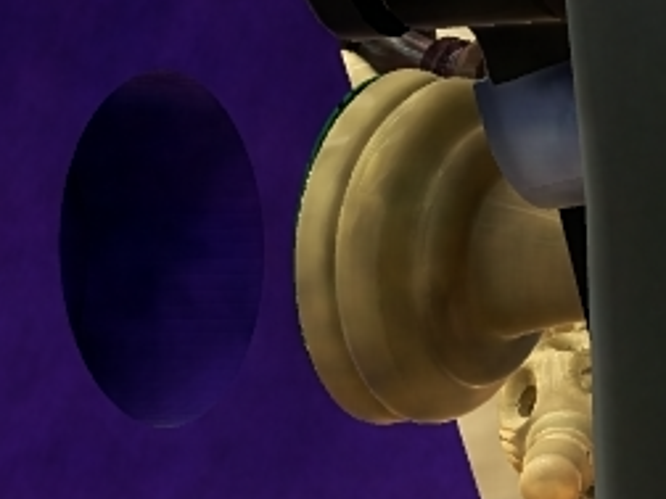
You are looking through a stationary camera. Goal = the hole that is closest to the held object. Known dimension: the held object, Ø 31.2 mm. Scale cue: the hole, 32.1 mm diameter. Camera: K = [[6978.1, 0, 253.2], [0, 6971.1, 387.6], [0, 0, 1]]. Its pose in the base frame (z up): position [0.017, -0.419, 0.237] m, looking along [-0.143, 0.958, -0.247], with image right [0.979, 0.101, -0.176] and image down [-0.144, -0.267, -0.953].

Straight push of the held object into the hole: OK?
Not yet. Swing the held object's tail end 5° up in the image, pivoting on its leading end. Then slide it straight in.
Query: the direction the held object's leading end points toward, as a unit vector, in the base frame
[-0.89, 0.44, 0.10]
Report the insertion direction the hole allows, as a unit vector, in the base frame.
[-0.89, 0.45, 0.00]
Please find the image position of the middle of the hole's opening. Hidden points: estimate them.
[163, 247]
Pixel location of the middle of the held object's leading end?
[382, 245]
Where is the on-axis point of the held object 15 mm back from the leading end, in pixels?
[531, 257]
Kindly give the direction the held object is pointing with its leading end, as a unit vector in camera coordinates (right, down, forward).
[-0.85, -0.08, 0.53]
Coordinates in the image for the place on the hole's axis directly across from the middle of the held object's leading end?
[382, 242]
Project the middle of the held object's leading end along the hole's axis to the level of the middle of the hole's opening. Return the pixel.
[164, 250]
